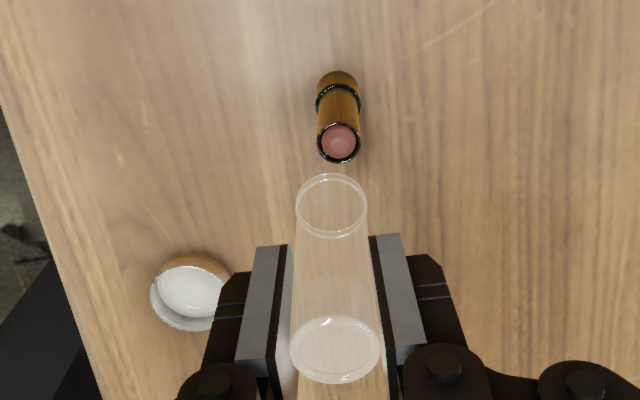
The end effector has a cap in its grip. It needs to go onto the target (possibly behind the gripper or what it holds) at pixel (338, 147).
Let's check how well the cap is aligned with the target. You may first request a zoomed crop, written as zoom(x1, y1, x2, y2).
zoom(200, 80, 430, 310)
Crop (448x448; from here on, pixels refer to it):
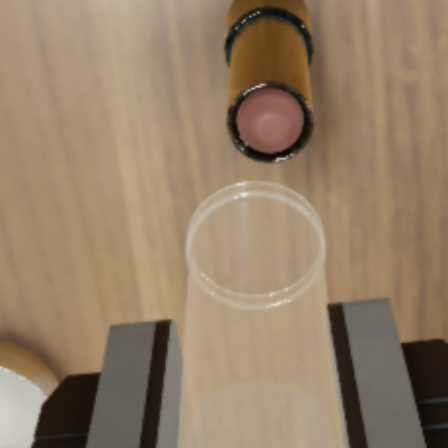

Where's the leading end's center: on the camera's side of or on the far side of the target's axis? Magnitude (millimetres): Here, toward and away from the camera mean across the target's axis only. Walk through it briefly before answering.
Leading end at (255, 240), target at (270, 130)
Gap along the axis ≈ 48.6 mm
Pushed straight on, it lands at (256, 107)
Its miss has a component of 23.6 px towards the camera
Scale that way ≈ 5.53 px/mm
Offset = 23.6 / 5.53 = 4.3 mm
Answer: camera's side, 4.3 mm

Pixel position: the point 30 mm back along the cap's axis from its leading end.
(259, 382)

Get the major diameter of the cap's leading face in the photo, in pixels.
136 px

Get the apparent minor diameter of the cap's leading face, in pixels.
115 px

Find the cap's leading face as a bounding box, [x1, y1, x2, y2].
[187, 180, 323, 296]

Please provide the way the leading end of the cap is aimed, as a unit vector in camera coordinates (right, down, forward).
[0.00, -0.52, 0.85]

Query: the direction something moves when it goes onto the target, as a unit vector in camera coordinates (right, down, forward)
[0.02, -0.46, 0.89]

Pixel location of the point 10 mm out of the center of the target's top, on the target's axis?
(270, 154)

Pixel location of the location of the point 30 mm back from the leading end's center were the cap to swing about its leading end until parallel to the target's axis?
(254, 365)
